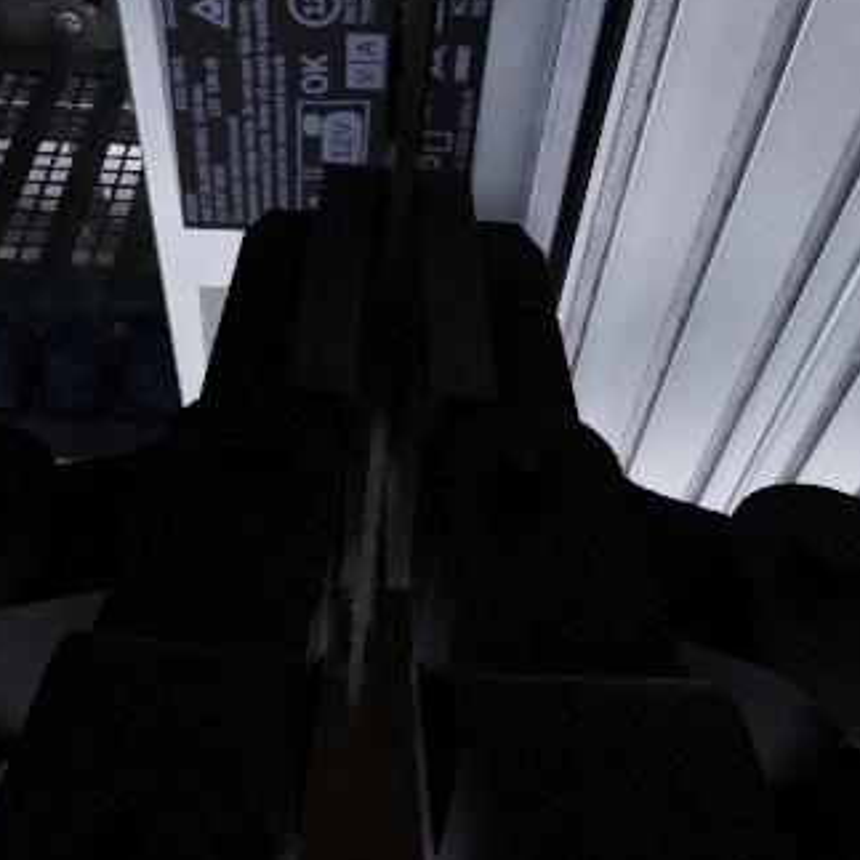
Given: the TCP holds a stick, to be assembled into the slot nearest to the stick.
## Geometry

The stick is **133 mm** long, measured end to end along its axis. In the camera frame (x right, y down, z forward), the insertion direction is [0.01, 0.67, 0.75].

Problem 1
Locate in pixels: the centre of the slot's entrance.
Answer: (357, 561)

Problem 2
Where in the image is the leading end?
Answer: (357, 604)

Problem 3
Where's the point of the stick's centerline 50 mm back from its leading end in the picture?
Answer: (380, 353)

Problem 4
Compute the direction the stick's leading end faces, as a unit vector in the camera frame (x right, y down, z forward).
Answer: [-0.02, 0.74, 0.67]

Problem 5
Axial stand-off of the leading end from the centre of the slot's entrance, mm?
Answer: 4.1 mm

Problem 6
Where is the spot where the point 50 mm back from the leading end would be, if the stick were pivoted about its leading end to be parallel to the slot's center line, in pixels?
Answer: (368, 389)

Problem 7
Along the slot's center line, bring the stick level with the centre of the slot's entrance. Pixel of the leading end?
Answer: (356, 617)

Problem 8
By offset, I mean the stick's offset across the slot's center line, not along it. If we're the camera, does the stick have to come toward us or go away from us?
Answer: away from us

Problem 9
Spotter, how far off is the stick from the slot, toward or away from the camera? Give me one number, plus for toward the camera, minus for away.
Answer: +9.3 mm

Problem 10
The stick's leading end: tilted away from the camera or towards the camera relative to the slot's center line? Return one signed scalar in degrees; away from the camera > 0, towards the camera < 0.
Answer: -6

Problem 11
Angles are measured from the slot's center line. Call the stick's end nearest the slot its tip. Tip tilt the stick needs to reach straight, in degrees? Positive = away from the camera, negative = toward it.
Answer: +6°

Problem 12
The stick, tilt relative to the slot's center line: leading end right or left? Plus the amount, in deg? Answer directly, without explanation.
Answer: Left, 1 degree
